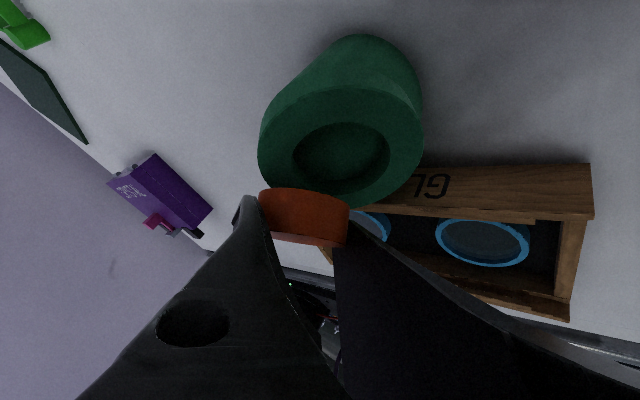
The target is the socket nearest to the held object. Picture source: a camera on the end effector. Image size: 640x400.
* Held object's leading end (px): [304, 202]
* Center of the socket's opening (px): [340, 163]
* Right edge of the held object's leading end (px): [350, 208]
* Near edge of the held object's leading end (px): [294, 188]
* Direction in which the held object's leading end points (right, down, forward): [0.15, -0.96, 0.25]
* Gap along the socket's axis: 8.6 mm
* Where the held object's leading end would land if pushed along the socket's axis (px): [304, 185]
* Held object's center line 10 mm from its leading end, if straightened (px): [305, 223]
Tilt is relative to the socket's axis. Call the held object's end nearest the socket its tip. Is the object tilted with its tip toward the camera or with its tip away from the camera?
It's tilted 23° with its tip toward the camera.
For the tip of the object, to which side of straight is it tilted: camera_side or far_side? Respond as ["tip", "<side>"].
["tip", "camera_side"]
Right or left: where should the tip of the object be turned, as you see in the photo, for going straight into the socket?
left
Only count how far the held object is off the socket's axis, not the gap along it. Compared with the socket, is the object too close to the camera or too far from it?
Too far
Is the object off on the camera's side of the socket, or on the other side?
the other side
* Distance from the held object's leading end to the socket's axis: 18.6 mm
